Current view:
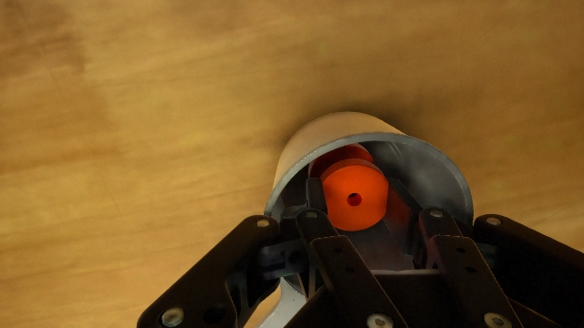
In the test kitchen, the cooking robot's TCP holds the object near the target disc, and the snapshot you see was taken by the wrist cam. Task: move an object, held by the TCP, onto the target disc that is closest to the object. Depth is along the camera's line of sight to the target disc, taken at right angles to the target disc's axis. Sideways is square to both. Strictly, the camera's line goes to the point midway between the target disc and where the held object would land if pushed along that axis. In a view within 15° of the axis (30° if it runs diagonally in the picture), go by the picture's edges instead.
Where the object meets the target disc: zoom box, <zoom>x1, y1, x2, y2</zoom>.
<zoom>270, 80, 420, 230</zoom>
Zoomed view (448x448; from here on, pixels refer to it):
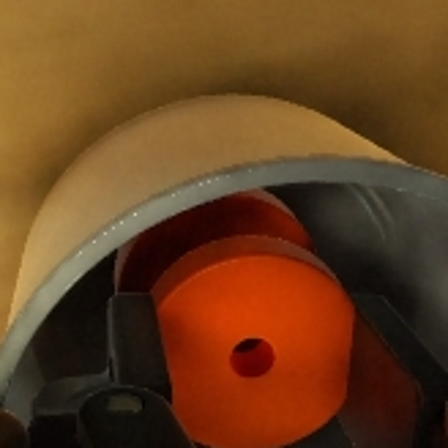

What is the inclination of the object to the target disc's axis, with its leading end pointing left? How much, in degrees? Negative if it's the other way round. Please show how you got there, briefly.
Leading end at [242, 332]
10 mm back along its center line: [252, 358]
If it were straight, that would be at [254, 360]
The difference has a component of 0.7 px left
At about 6.12 px/mm, that's 0.7 / 6.12 = 0.1 mm
Its rear end leans asin(0.1 / 10) = 1° that way, so its leading end points right
Answer: -1

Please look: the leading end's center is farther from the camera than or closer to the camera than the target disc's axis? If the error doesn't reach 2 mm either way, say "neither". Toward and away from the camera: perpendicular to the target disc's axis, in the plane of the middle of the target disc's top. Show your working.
Leading end at [242, 332], target disc at [220, 294]
Gap along the axis ≈ 5.5 mm
Pushed straight on, it lands at [236, 318]
Its miss has a component of 28.2 px farther from the camera
Scale that way ≈ 4.97 px/mm
Offset = 28.2 / 4.97 = 5.7 mm
Answer: farther
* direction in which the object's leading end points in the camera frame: [0.00, -0.35, 0.94]
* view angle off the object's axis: 27 degrees
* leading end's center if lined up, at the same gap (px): [226, 307]
